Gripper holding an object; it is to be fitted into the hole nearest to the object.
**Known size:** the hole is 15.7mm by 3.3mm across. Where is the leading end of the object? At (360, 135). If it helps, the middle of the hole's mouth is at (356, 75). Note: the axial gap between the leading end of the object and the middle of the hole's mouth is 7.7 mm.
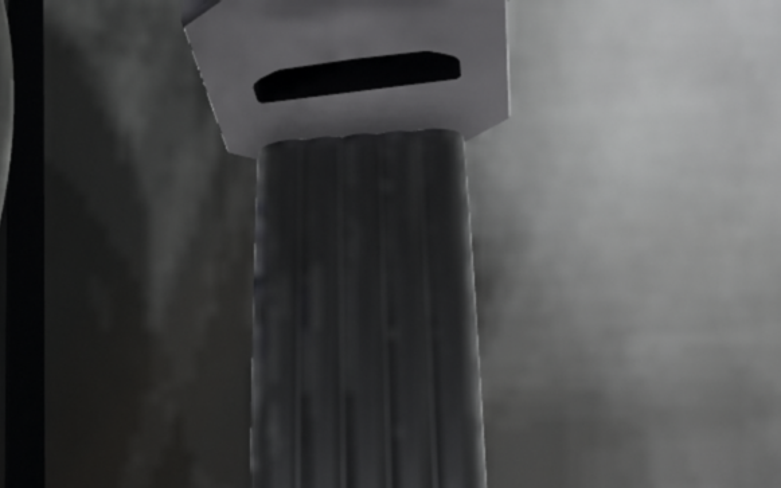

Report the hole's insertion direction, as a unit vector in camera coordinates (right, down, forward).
[-0.06, -0.80, 0.60]

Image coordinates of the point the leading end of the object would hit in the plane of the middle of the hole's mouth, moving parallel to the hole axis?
(356, 59)

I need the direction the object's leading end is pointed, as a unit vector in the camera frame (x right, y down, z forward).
[-0.03, -0.86, 0.50]

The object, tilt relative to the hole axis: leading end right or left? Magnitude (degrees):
Right, 1.4°

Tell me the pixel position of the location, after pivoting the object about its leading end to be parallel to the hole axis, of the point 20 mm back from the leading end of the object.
(373, 386)

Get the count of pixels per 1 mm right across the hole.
13.3

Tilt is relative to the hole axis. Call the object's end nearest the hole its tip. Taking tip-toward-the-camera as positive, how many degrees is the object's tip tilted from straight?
6.4 degrees

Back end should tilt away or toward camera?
toward

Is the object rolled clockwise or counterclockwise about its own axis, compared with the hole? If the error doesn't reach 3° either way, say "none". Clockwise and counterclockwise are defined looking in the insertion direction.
none

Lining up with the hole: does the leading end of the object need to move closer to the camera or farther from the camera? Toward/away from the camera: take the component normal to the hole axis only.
Farther

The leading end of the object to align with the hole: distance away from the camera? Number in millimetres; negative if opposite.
1.5

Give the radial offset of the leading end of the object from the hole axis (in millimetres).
1.5 mm
